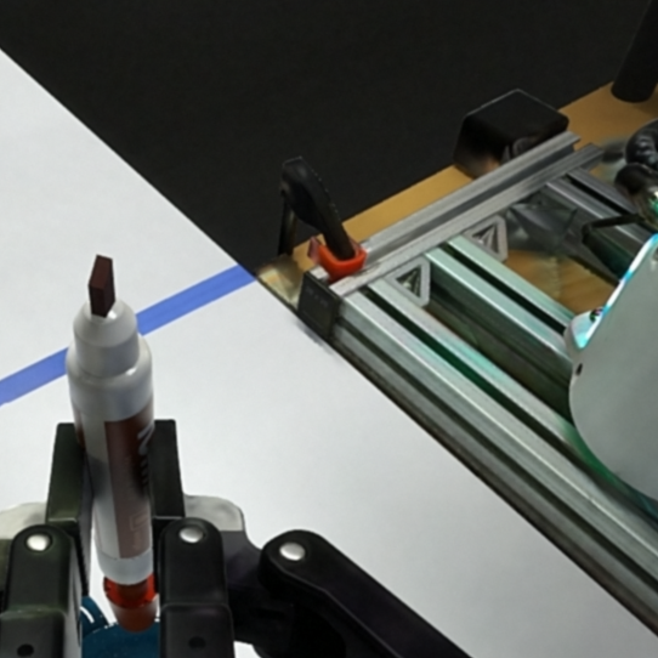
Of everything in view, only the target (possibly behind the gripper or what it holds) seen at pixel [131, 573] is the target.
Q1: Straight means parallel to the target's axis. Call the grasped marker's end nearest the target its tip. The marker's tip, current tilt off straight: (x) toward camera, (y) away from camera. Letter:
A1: y
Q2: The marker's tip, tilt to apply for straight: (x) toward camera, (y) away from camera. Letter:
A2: x
